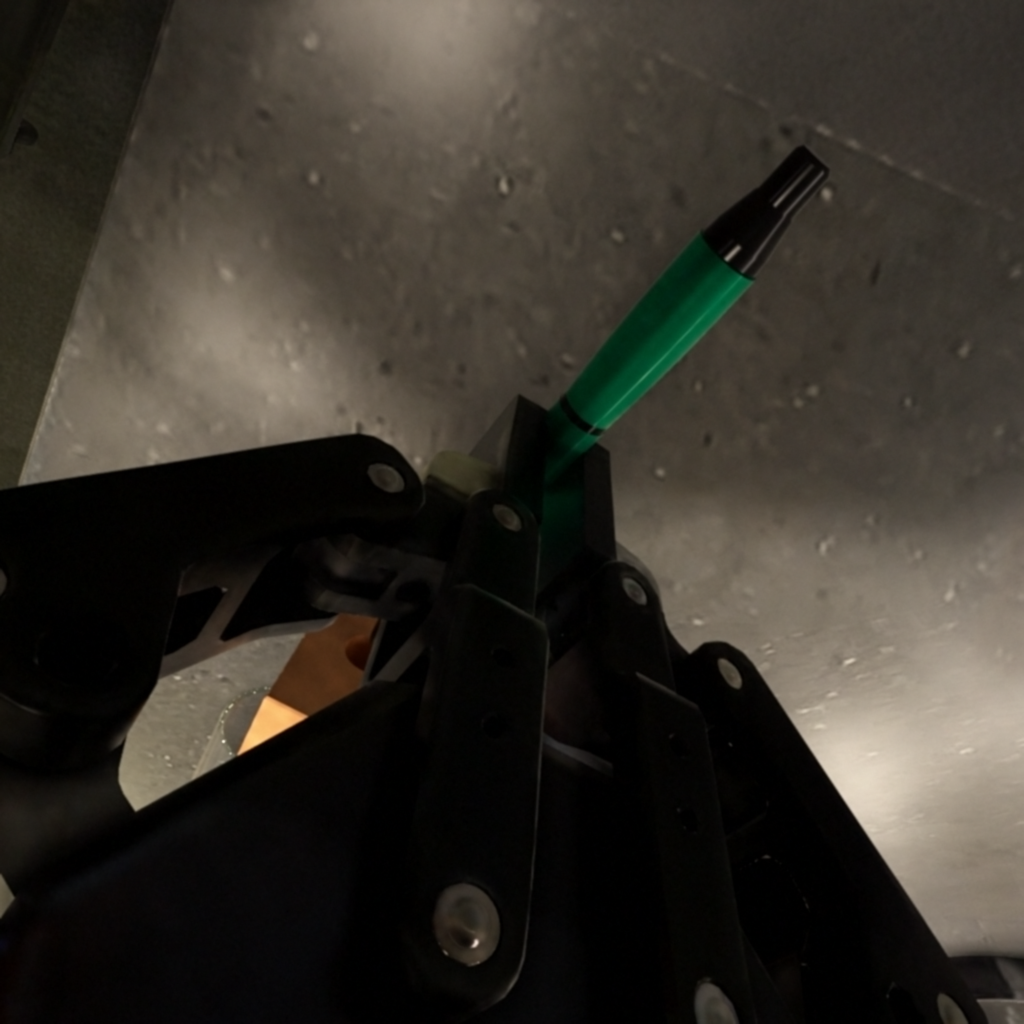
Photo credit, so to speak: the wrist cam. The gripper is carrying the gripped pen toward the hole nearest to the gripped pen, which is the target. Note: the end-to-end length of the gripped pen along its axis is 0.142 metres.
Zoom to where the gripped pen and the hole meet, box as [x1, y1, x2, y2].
[320, 590, 420, 690]
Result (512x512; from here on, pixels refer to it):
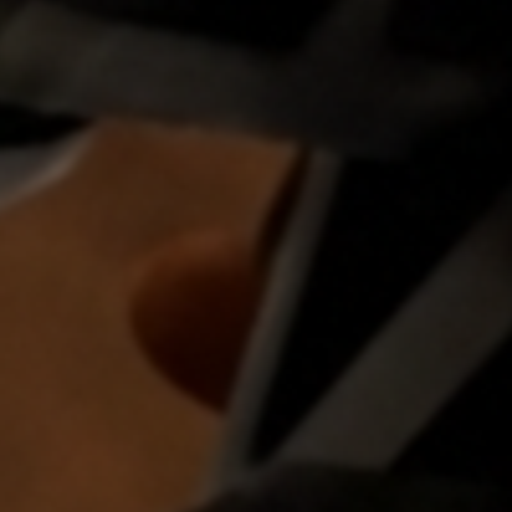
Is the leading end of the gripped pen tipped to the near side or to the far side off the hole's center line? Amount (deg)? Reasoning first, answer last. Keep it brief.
Leading end at (282, 263)
10 mm back along its center line: (374, 162)
If it were straight, that would be at (353, 142)
The difference has a component of 6.1 px to the near side
At about 15.42 px/mm, that's 6.1 / 15.42 = 0.4 mm
Its tail end leans asin(0.4 / 10) = 2° that way, so its leading end points to the far side
So: far side, 2 deg
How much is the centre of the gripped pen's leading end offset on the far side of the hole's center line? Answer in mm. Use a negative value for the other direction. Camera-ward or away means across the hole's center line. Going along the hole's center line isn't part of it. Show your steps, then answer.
Leading end at (282, 263), hole at (232, 326)
Gap along the axis ≈ 2.5 mm
Pushed straight in, it lands at (264, 292)
Its miss has a component of 44.8 px to the far side
Scale that way ≈ 15.76 px/mm
Offset = 44.8 / 15.76 = 2.8 mm
So: 2.8
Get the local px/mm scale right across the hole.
20.2
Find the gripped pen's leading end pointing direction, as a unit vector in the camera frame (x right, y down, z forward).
[-0.55, 0.59, 0.59]
